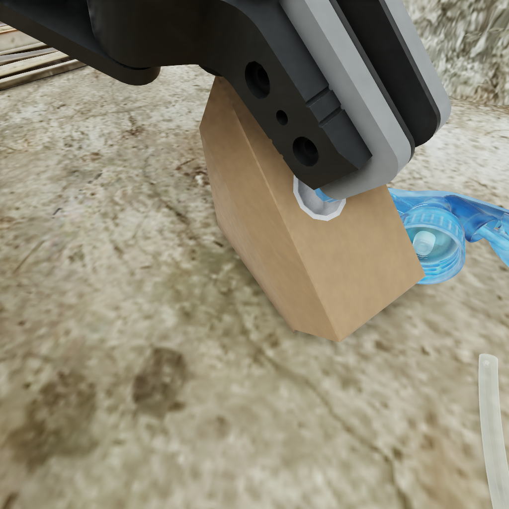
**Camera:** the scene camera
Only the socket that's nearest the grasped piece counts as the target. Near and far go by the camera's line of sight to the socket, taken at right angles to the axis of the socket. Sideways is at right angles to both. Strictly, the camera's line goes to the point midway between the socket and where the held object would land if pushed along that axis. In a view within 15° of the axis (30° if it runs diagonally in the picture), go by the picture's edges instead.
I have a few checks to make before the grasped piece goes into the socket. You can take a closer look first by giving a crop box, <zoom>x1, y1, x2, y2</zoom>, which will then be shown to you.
<zoom>270, 140, 370, 240</zoom>
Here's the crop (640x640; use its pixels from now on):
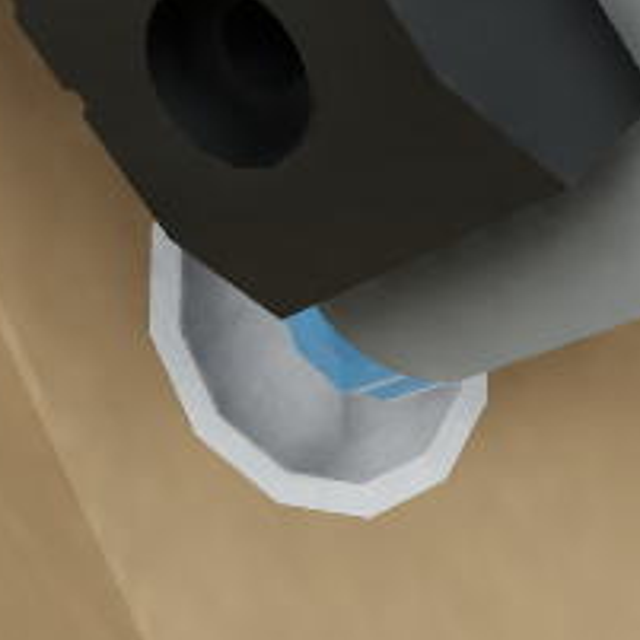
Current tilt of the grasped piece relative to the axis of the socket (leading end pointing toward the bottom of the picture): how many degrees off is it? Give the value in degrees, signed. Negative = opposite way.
-5
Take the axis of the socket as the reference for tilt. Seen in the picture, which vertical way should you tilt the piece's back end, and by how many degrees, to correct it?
Up, 5°
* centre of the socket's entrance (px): (326, 316)
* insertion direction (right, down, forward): [-0.37, 0.12, 0.92]
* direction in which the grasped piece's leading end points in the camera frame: [-0.40, 0.05, 0.91]
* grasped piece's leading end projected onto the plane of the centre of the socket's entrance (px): (323, 311)
